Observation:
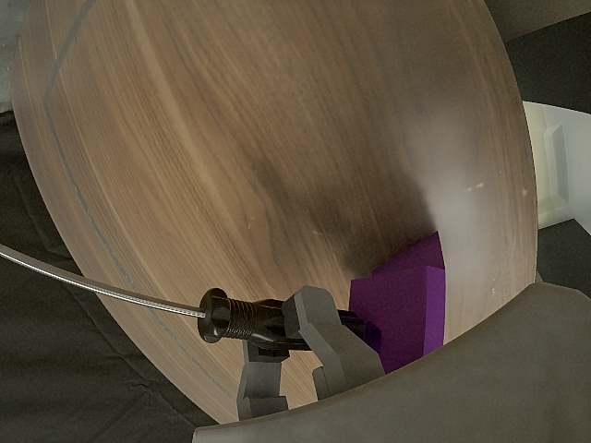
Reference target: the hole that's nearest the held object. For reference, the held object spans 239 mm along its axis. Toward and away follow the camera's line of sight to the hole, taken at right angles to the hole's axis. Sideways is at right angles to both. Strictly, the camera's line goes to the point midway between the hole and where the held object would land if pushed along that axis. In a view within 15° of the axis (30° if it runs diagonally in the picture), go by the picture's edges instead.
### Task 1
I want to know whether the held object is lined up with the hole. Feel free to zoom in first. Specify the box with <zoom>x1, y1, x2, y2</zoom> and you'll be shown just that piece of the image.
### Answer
<zoom>230, 233, 440, 443</zoom>
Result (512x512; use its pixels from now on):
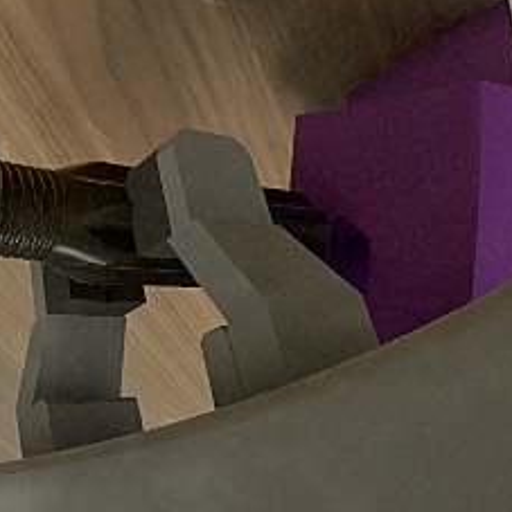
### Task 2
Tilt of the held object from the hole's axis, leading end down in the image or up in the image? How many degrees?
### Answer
0.5° up
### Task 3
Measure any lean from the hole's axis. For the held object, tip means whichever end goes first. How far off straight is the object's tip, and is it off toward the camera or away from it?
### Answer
12.6°, away from the camera
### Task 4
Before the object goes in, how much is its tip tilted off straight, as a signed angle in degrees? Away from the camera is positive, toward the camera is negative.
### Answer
+12.6°
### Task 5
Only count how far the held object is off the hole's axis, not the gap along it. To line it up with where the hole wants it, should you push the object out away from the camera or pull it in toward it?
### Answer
Pull in
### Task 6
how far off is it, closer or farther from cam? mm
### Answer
farther, 10 mm
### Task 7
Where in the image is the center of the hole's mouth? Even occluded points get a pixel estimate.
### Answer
(336, 266)
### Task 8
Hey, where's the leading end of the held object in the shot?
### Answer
(302, 239)
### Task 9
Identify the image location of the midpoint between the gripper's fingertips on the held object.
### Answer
(126, 193)
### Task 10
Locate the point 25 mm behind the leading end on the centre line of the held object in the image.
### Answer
(225, 234)
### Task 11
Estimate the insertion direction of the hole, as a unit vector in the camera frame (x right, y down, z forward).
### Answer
[0.90, 0.25, 0.35]
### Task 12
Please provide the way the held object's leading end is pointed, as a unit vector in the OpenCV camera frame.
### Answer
[0.79, 0.31, 0.53]
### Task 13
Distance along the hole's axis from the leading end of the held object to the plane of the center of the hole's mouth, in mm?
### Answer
3 mm
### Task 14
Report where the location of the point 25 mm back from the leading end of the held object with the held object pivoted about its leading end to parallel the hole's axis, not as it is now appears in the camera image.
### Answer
(210, 233)
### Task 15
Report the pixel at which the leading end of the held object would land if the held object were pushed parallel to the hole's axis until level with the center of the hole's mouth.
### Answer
(311, 239)
